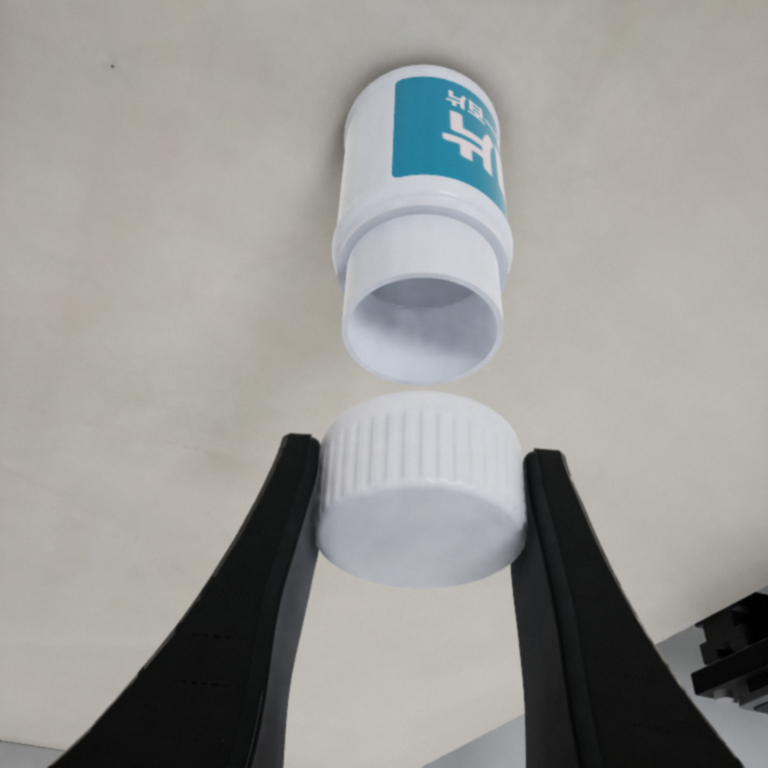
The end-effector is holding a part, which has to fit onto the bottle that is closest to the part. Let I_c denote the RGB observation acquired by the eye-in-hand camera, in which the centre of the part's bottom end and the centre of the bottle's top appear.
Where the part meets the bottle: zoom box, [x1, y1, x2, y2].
[220, 220, 620, 620]
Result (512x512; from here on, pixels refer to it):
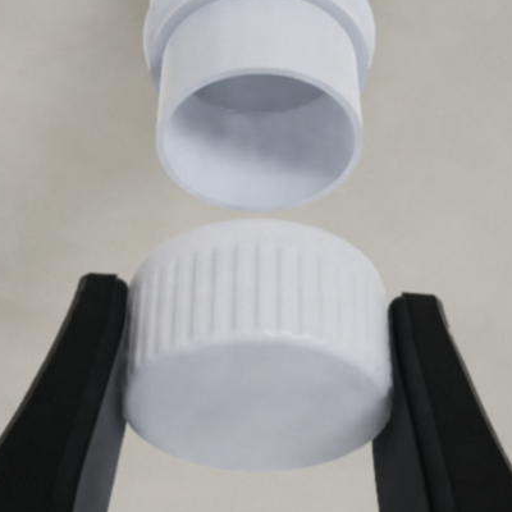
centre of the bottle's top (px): (259, 145)
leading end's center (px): (255, 299)
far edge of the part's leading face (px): (256, 367)
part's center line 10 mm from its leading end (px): (255, 360)
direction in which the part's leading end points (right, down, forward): [0.03, -0.76, 0.65]
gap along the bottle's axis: 22.5 mm
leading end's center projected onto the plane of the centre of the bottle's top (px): (255, 180)

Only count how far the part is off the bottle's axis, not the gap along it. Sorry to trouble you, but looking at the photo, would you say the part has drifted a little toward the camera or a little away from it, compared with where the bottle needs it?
away

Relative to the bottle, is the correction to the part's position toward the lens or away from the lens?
Toward the lens

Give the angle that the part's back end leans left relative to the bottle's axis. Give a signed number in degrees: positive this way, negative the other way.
0.1

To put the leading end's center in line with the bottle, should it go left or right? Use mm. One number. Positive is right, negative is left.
0.5
